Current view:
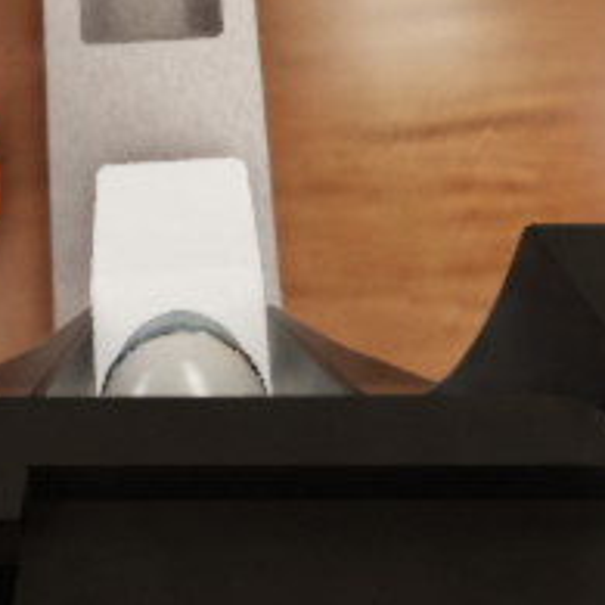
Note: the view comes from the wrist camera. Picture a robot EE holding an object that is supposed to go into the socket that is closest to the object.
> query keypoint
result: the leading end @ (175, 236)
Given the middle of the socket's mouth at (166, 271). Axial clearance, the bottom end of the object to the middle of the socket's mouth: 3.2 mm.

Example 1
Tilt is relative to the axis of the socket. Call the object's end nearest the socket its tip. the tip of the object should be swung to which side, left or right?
right
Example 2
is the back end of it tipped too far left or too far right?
right
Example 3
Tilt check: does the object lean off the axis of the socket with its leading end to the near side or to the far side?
Near side
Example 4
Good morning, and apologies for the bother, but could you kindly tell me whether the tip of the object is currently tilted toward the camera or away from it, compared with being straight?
Toward
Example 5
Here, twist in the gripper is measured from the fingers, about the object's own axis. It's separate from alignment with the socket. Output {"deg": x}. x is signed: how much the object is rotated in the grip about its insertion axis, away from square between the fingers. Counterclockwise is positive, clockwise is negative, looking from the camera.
{"deg": 3}
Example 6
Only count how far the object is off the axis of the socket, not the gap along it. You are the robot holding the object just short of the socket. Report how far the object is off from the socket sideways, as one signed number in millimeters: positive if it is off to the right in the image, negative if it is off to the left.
+2.0 mm
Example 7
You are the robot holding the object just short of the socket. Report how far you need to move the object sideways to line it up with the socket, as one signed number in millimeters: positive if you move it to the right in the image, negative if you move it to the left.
-2.0 mm
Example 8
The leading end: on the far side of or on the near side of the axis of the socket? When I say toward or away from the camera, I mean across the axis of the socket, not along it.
Near side
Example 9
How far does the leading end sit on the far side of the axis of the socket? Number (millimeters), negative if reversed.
-9.4
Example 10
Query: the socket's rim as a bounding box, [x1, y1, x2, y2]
[86, 186, 249, 358]
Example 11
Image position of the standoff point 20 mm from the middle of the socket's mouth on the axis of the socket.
(163, 306)
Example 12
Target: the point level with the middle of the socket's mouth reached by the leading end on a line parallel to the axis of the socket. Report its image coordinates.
(175, 231)
